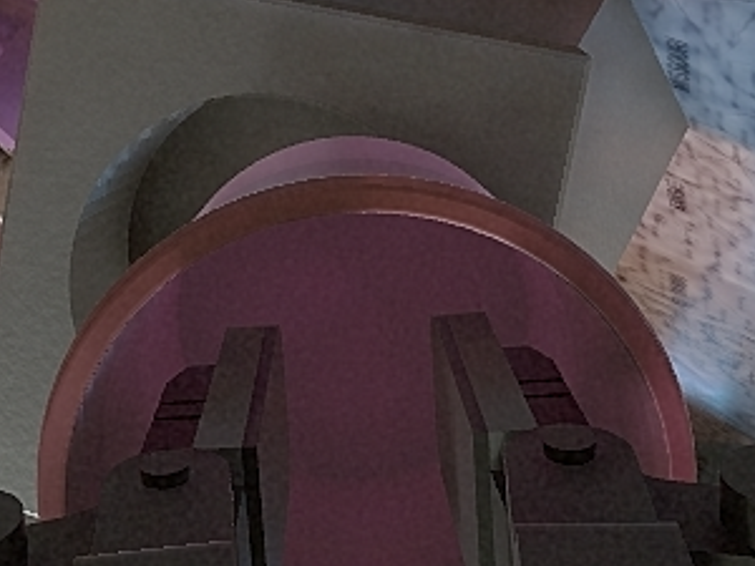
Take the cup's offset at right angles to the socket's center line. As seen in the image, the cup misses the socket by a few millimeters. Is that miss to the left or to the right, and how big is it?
To the right, 16.9 mm

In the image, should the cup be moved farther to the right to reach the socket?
No

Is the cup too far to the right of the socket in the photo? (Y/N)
Y

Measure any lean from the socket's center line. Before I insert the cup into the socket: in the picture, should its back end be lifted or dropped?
Lifted

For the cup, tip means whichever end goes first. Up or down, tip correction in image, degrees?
Down 7°

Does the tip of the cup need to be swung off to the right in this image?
Yes.

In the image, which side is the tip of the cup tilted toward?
Left

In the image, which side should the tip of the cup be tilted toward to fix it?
Right
